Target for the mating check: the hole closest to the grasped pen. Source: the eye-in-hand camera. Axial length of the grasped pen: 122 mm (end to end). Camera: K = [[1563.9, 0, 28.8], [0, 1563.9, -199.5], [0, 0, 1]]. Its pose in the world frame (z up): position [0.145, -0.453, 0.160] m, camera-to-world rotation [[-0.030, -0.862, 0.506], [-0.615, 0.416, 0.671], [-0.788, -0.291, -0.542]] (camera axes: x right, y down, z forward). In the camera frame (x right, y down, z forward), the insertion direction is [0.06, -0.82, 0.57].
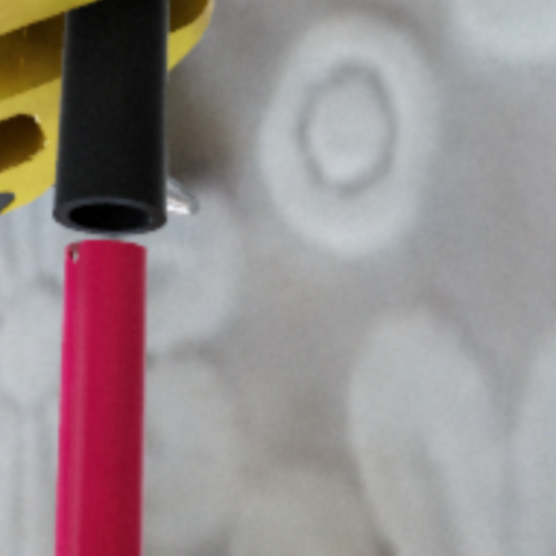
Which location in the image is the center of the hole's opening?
x=109, y=217

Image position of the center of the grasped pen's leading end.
x=106, y=248

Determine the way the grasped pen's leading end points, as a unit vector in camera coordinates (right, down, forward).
[0.05, -0.89, 0.46]

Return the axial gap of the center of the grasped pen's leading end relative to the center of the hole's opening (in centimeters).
0.31 cm

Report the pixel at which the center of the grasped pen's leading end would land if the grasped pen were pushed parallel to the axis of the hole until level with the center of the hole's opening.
x=107, y=216

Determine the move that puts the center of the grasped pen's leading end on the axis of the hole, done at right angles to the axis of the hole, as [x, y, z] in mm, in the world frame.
[0.0, 0.1, -0.4]

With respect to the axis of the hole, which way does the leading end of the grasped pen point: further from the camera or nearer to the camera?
nearer

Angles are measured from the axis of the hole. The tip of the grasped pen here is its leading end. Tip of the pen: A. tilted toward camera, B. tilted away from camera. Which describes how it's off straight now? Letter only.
A

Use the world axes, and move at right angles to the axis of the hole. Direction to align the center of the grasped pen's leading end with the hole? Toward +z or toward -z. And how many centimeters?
-z, 0.04 cm

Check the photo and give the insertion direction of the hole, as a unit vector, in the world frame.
[0.99, 0.00, -0.12]
